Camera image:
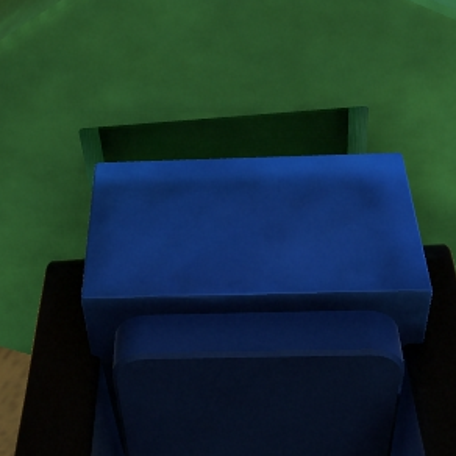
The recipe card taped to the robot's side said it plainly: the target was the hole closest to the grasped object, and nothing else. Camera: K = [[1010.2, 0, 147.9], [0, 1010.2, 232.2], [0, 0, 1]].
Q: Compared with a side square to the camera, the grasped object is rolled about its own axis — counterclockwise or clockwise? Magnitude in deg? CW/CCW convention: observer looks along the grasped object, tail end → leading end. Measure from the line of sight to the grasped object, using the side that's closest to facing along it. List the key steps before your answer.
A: Across its leading end, its midline runs from (109, 264) to (388, 256)
Square to the camera, that would run from (110, 266) to (389, 254)
So it's rolled about 1° clockwise
Answer: Clockwise, 1°

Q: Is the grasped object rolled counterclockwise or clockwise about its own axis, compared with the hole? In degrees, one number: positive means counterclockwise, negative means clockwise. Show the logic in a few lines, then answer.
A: Across its leading end, its midline runs from (109, 264) to (388, 256)
Matched to the hole, that would run from (110, 266) to (389, 253)
So it's rolled about 2° clockwise
Answer: -2

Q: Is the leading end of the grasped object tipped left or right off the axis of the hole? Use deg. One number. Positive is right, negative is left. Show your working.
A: Leading end at (247, 260)
20 mm back along its center line: (254, 404)
If it were straight, that would be at (259, 402)
The difference has a component of 5.4 px left
At about 9.88 px/mm, that's 5.4 / 9.88 = 0.5 mm
Its tail end leans asin(0.5 / 20) = 1° that way, so its leading end points right
Answer: +1

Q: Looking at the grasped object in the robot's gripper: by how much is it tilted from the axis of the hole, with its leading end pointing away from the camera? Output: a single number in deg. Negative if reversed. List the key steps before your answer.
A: Leading end at (247, 260)
20 mm back along its center line: (254, 404)
If it were straight, that would be at (259, 402)
The difference has a component of 1.5 px away from the camera
At about 5.84 px/mm, that's 1.5 / 5.84 = 0.3 mm
Its tail end leans asin(0.3 / 20) = 1° that way, so its leading end points toward the camera
Answer: -1

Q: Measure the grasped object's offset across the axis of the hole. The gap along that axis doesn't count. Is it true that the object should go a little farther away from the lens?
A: Yes

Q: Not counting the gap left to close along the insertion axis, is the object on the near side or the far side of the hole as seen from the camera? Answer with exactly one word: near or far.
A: near
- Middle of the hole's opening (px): (229, 220)
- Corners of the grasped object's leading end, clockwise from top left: (94, 161), (403, 151), (377, 343), (122, 348)
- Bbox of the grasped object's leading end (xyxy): [94, 151, 403, 348]
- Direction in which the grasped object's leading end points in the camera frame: [0.04, -0.71, 0.70]
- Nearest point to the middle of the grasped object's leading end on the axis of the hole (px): (233, 283)
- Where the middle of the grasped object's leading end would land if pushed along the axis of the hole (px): (242, 198)
